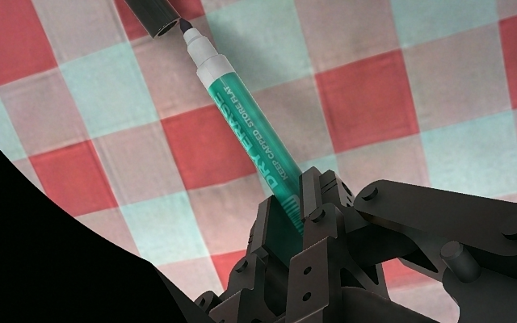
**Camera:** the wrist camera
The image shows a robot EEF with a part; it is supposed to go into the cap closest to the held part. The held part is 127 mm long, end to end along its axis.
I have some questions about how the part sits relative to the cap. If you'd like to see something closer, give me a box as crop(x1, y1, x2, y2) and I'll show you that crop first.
crop(140, 0, 240, 100)
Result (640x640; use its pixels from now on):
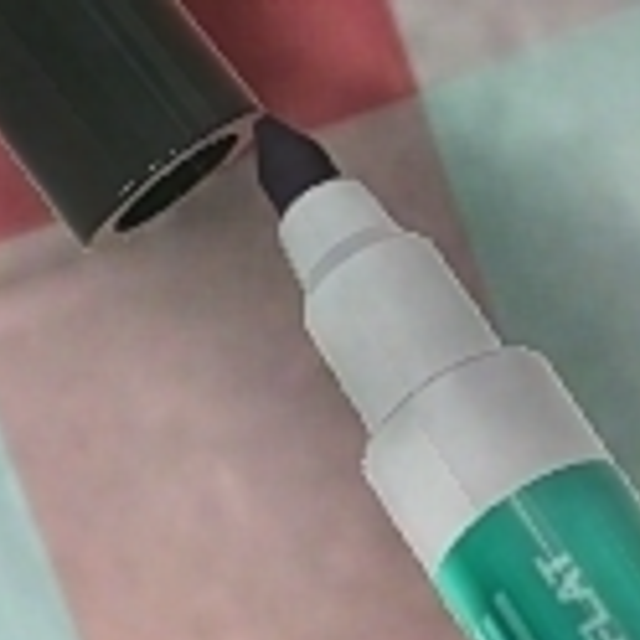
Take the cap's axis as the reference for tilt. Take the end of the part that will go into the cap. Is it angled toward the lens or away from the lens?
Away from the lens
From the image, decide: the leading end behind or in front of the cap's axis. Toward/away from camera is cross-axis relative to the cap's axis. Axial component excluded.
In front
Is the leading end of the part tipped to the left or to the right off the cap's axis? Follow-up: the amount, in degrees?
4 deg right
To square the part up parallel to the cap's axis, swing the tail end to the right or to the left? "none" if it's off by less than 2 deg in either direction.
Right
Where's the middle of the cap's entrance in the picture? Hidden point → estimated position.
x=176, y=183
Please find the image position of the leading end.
x=261, y=120
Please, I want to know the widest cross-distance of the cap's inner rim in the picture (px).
153
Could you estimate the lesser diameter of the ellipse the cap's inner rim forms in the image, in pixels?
27
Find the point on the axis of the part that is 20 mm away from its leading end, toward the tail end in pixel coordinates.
x=407, y=343
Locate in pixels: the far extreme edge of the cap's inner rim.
x=185, y=193
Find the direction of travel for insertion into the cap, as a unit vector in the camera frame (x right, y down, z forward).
[-0.60, -0.78, -0.18]
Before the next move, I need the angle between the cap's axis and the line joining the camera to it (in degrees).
80
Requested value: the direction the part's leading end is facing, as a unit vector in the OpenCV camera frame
[-0.53, -0.83, 0.18]
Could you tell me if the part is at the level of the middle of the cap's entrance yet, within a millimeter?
Yes
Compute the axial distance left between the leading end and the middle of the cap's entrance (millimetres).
0.9
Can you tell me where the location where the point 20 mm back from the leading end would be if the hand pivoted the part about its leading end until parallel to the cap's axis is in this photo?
x=439, y=354
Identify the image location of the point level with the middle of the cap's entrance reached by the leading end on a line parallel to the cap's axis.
x=253, y=110
